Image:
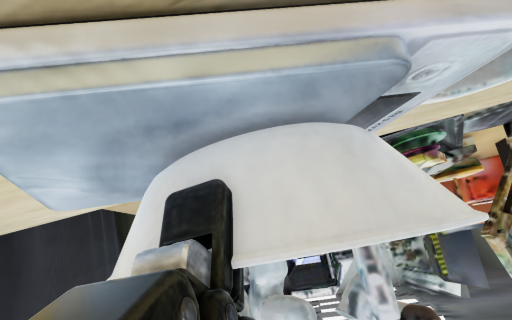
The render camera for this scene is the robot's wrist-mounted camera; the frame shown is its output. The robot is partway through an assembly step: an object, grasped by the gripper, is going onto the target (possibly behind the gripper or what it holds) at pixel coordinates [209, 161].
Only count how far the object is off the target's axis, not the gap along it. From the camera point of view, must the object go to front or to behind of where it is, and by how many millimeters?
To front, 5.8 mm
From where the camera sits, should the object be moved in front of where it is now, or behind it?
in front
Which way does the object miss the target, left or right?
right
